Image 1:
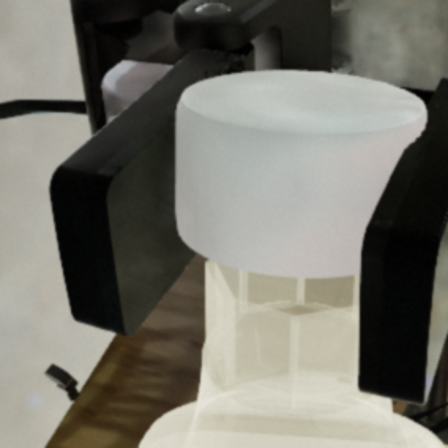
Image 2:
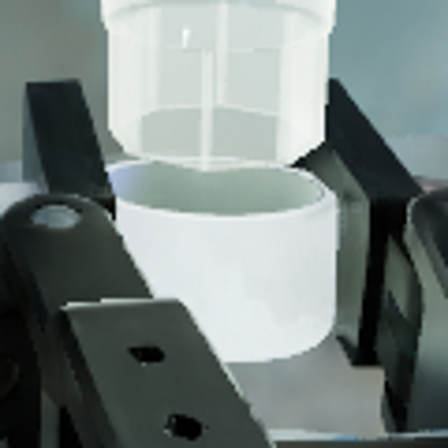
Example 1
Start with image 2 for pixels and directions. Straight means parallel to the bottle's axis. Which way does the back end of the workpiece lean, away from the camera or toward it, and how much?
Toward the camera, 7 degrees.
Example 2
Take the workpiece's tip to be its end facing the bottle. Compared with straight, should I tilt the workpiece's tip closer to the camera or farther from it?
Closer to the camera.
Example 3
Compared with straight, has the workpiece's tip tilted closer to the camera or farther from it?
Farther from the camera.
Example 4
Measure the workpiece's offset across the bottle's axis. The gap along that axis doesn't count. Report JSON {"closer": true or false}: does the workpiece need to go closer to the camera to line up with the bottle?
{"closer": true}
